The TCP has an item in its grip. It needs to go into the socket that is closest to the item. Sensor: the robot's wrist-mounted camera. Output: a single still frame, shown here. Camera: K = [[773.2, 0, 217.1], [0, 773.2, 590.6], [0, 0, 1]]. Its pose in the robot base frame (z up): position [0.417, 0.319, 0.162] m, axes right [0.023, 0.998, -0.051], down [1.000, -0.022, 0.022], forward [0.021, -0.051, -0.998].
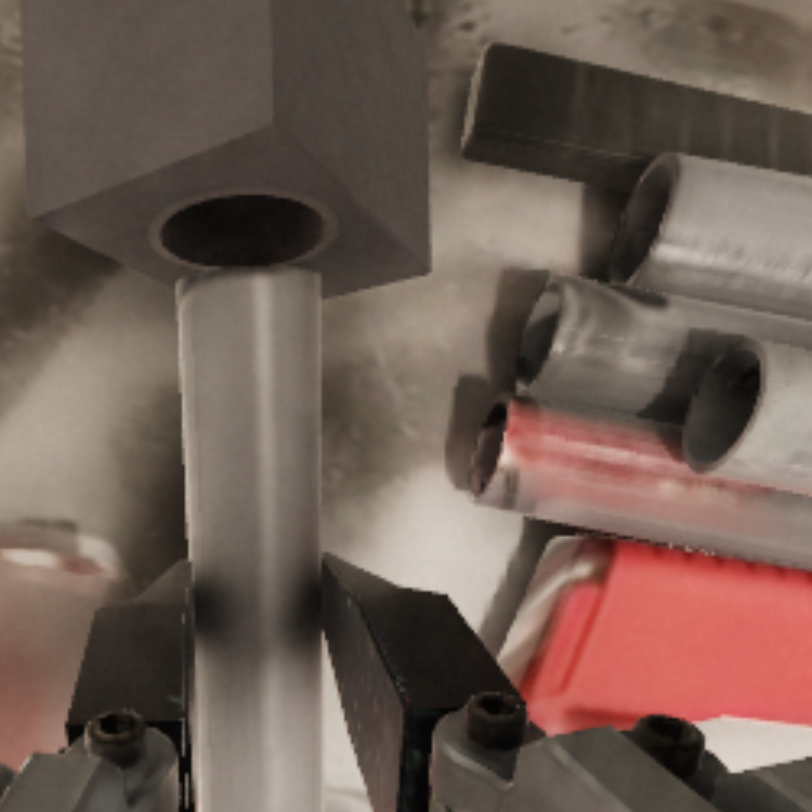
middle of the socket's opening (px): (242, 235)
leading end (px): (247, 280)
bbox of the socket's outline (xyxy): [159, 194, 326, 268]
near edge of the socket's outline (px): (241, 194)
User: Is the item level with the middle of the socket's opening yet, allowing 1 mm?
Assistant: no
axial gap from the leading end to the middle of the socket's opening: 7.7 mm
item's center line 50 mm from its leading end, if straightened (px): (256, 607)
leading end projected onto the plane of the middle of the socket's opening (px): (246, 230)
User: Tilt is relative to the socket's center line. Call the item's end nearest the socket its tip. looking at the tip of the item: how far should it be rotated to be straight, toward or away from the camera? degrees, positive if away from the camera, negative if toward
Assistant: +11°
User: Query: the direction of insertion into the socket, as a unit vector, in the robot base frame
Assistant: [-1.00, 0.00, 0.00]
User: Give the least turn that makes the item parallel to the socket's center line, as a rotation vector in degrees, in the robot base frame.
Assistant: [0, -11, 0]
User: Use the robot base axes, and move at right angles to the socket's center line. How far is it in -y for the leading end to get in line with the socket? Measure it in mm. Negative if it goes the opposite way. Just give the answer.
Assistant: 0.6
